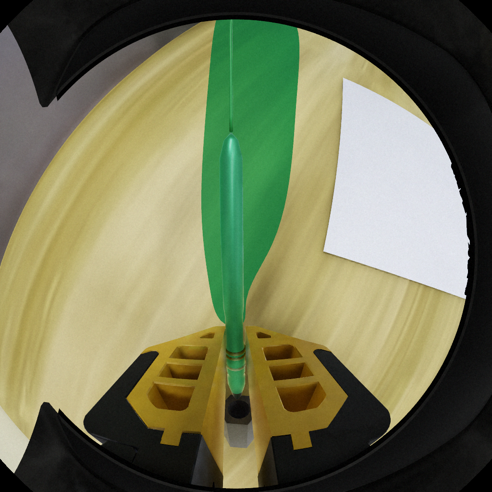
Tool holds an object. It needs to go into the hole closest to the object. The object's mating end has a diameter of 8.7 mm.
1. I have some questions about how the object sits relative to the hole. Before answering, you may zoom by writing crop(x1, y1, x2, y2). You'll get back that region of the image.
crop(190, 340, 290, 440)
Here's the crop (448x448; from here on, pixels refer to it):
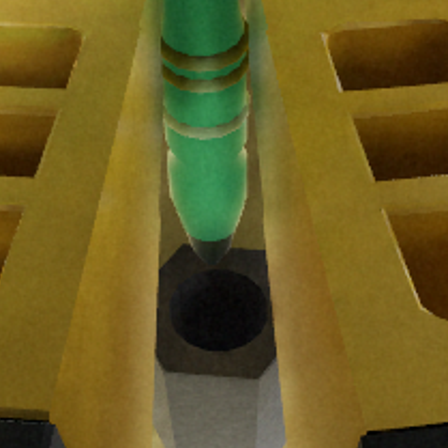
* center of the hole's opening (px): (218, 309)
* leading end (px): (212, 260)
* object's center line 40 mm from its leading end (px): (202, 35)
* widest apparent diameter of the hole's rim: 100 px
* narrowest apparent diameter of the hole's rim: 82 px
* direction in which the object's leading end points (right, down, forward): [0.00, 0.96, 0.29]
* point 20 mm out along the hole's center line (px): (216, 235)
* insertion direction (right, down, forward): [-0.01, 0.92, 0.38]
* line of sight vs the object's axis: 34 degrees
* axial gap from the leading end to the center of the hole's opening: 0.0063 m
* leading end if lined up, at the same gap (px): (217, 288)
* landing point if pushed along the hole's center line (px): (212, 282)
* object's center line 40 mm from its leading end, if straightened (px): (205, 63)
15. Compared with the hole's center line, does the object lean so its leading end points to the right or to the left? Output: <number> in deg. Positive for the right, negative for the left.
0
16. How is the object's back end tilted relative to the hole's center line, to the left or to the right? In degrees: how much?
0 degrees
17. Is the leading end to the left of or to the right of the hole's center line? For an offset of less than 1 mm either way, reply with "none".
none
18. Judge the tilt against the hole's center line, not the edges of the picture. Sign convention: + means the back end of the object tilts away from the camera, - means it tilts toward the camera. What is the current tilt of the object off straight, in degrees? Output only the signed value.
+6
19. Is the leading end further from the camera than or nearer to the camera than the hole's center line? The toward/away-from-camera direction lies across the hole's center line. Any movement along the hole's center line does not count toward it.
further
